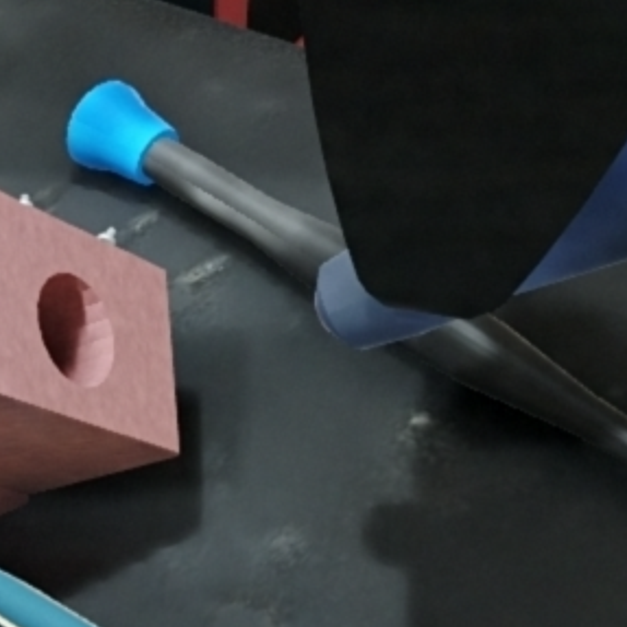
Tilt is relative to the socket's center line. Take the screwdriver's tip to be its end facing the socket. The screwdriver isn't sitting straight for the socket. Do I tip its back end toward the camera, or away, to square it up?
Toward
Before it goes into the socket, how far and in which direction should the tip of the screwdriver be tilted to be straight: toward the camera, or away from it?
5° away from the camera
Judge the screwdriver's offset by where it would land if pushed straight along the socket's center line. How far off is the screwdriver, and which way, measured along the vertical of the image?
7 mm toward the bottom
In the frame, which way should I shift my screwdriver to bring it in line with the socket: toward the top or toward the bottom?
top
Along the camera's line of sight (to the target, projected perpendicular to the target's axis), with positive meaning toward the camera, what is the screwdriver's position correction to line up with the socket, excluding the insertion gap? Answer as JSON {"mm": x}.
{"mm": 5}
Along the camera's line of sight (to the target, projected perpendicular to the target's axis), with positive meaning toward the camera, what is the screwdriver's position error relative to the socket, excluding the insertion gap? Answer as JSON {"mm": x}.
{"mm": -5}
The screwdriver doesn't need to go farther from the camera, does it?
No, it doesn't.
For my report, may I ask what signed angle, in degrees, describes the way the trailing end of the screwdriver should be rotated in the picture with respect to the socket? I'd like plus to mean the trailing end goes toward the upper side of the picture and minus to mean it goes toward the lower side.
-5°
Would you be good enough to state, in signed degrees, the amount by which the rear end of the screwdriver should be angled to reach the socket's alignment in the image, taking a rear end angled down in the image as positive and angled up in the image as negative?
+5°
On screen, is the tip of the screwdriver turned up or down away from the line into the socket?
down
